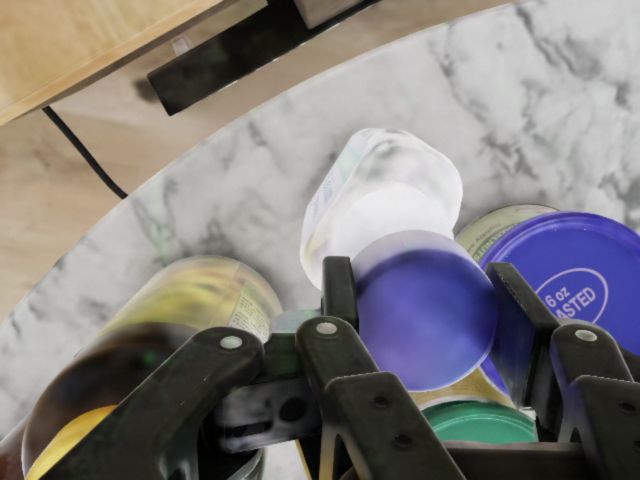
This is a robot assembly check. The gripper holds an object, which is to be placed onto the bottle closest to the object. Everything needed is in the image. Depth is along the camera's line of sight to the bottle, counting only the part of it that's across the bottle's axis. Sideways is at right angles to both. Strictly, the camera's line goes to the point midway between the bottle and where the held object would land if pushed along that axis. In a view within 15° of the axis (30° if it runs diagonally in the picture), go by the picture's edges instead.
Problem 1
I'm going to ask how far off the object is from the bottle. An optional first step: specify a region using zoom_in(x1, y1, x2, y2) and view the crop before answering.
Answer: zoom_in(290, 130, 580, 420)
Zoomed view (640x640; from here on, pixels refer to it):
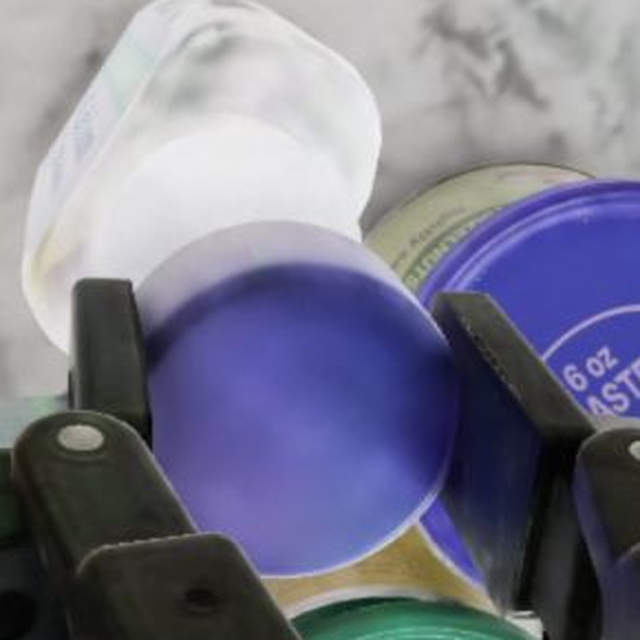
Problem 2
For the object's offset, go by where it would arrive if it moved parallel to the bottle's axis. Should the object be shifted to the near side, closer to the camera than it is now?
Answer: Yes
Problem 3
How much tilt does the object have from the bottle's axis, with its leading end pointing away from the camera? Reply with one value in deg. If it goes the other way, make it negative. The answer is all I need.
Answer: -7
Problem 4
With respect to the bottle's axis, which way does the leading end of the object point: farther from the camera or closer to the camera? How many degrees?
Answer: Closer, 7°
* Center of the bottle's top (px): x=228, y=259
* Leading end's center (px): x=265, y=369
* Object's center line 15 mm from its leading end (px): x=289, y=421
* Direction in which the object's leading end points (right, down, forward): [-0.05, -0.31, 0.95]
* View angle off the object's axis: 26°
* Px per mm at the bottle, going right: 7.4
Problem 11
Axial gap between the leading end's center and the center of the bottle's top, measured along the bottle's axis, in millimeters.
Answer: Can't tell exactly when looking along the axis: about 7 to 27 mm. A side view would settle it.
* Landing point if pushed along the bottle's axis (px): x=246, y=331
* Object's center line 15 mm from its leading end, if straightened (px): x=283, y=408
